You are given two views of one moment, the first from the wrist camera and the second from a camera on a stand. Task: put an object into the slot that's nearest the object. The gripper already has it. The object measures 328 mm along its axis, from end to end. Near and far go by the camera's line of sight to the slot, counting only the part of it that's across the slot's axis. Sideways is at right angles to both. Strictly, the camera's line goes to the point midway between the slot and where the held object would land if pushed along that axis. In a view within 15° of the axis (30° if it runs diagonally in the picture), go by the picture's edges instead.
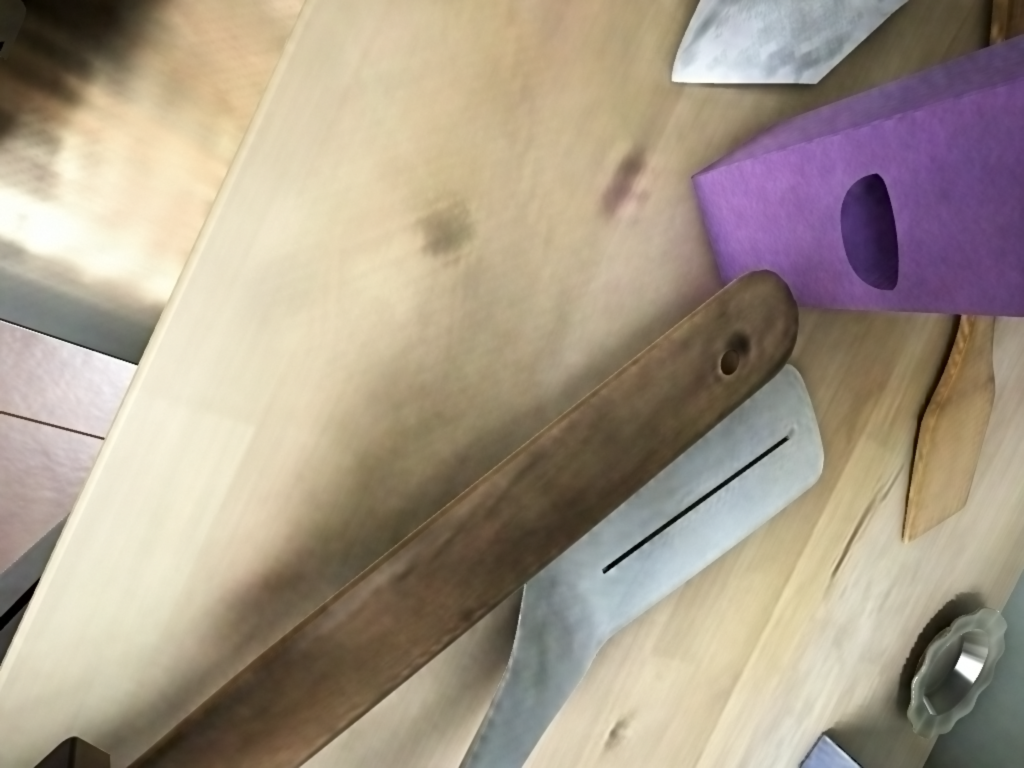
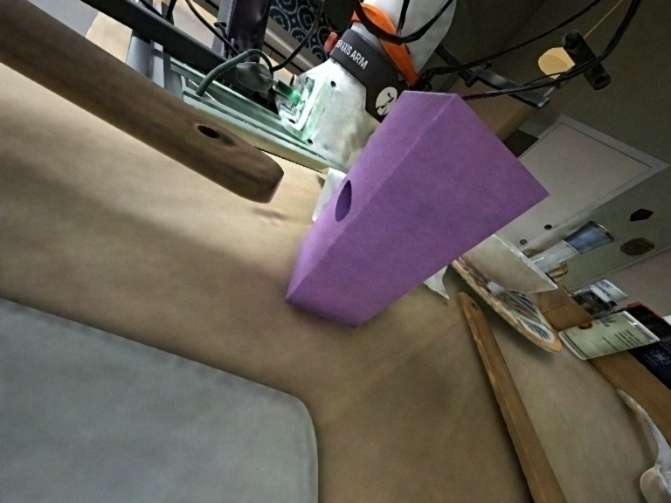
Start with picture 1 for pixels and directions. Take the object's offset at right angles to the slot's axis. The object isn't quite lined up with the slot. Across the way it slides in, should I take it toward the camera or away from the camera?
toward
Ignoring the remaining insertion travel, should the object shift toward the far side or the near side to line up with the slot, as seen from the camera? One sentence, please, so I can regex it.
It should shift toward the near side.
